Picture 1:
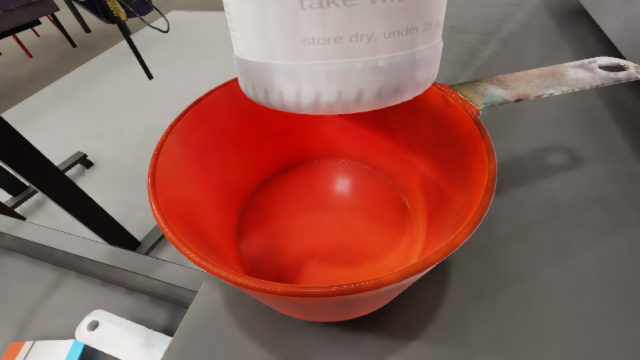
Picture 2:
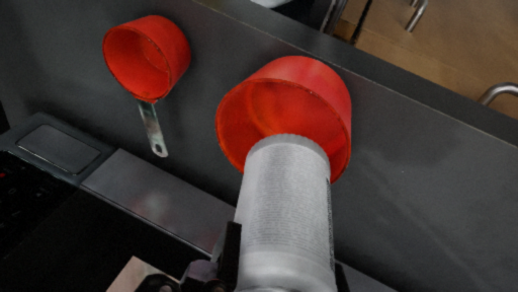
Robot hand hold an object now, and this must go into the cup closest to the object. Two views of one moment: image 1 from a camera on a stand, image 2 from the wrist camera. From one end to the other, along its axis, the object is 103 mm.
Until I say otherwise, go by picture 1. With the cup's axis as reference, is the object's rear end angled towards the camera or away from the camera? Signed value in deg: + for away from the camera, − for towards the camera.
14

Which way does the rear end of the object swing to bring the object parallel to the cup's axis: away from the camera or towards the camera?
Towards

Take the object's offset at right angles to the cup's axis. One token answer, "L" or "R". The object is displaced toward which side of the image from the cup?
R

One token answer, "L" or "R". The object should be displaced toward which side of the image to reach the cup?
L

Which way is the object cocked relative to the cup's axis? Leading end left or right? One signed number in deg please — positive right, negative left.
0

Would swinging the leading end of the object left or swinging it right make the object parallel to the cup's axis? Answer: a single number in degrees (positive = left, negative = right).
0

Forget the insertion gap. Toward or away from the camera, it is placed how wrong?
Too far away from the camera
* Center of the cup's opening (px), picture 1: (317, 133)
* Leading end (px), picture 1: (336, 83)
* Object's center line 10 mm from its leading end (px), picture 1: (334, 45)
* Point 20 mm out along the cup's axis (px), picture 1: (310, 66)
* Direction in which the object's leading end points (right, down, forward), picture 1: [0.07, 0.82, 0.57]
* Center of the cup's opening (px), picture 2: (278, 143)
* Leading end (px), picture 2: (287, 163)
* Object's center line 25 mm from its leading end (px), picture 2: (285, 192)
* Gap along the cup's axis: 9.7 mm
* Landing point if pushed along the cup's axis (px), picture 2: (291, 153)
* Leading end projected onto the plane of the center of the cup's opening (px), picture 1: (337, 112)

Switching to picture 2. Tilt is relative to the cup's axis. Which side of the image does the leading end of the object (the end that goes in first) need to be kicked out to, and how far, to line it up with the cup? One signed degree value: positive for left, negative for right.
-13°

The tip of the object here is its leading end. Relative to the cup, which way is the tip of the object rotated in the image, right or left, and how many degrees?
Left, 13 degrees

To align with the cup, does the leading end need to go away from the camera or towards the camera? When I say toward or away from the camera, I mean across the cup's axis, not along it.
Towards

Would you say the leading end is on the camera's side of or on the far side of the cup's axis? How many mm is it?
3.0 mm to the far side
